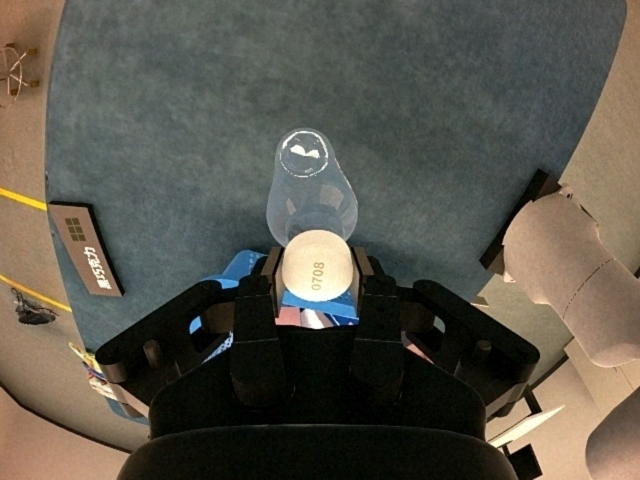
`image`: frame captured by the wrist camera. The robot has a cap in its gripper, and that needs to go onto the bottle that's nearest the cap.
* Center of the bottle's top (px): [316, 246]
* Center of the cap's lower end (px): [317, 257]
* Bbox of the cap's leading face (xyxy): [284, 228, 350, 282]
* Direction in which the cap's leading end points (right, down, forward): [-0.01, -0.53, 0.85]
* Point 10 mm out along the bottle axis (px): [318, 257]
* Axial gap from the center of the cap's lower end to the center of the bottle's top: 4 mm
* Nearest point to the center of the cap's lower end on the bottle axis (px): [317, 250]
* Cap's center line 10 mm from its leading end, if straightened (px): [319, 269]
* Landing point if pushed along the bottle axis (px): [316, 252]
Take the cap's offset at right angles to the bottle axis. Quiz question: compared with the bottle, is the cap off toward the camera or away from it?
Away from it
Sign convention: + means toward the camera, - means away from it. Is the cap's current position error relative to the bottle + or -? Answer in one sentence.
The error is -.
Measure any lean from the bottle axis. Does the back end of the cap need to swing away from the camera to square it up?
Yes
